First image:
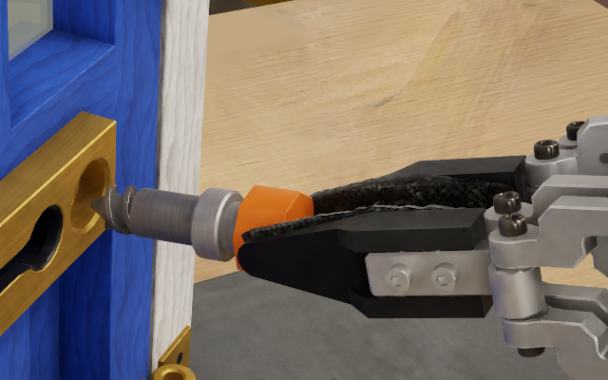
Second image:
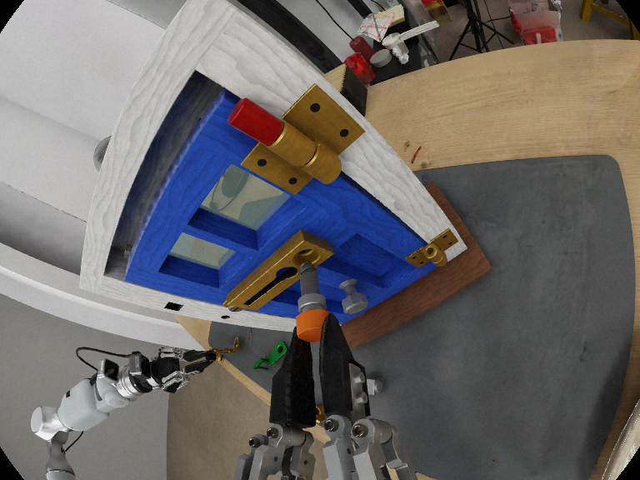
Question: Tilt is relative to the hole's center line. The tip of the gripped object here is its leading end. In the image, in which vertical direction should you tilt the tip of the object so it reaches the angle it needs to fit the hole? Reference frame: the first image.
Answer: Up
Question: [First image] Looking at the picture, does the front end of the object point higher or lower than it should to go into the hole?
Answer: lower
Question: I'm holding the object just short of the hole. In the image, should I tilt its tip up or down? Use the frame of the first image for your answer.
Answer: Up
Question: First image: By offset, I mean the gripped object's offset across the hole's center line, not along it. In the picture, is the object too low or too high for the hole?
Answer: It's too low in the picture.
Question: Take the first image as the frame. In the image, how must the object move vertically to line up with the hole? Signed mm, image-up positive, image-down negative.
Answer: +2 mm
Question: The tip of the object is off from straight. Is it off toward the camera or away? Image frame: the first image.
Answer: away
